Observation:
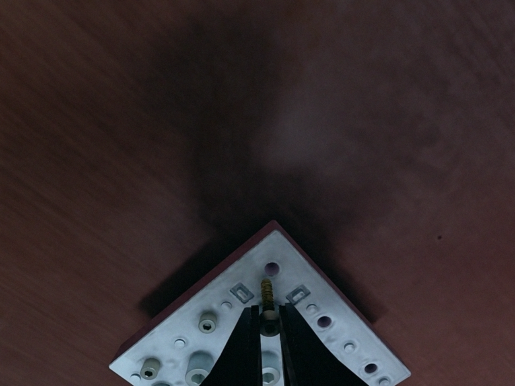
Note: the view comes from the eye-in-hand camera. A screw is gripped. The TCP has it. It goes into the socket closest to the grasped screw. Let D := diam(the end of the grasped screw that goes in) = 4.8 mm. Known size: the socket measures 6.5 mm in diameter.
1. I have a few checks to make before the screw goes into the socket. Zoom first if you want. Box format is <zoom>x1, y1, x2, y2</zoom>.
<zoom>220, 250, 320, 350</zoom>
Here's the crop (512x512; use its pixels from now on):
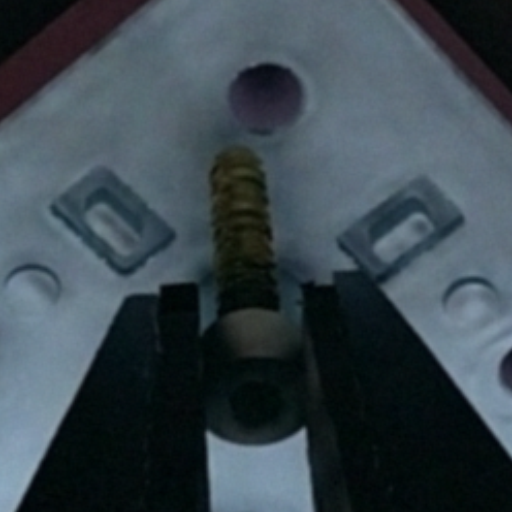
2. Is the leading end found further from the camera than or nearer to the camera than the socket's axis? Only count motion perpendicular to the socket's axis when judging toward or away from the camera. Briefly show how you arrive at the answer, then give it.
Leading end at (235, 161), socket at (265, 99)
Gap along the axis ≈ 1.9 mm
Pushed straight in, it lands at (234, 148)
Its miss has a component of 44.9 px further from the camera
Scale that way ≈ 9.97 px/mm
Offset = 44.9 / 9.97 = 4.5 mm
Answer: Further
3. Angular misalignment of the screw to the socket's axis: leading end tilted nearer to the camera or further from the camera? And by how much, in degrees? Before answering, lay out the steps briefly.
Leading end at (235, 161)
20 mm back along its center line: (251, 349)
If it were straight, that would be at (254, 333)
The difference has a component of 15.7 px further from the camera
At about 11.57 px/mm, that's 15.7 / 11.57 = 1.4 mm
Its back end leans asin(1.4 / 20) = 4° that way, so its leading end points nearer to the camera
Answer: 4 degrees nearer
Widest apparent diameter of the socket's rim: 75 px
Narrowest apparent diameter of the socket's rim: 65 px
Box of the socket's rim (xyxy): [228, 65, 302, 131]
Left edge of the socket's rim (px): (228, 104)
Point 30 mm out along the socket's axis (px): (308, 362)
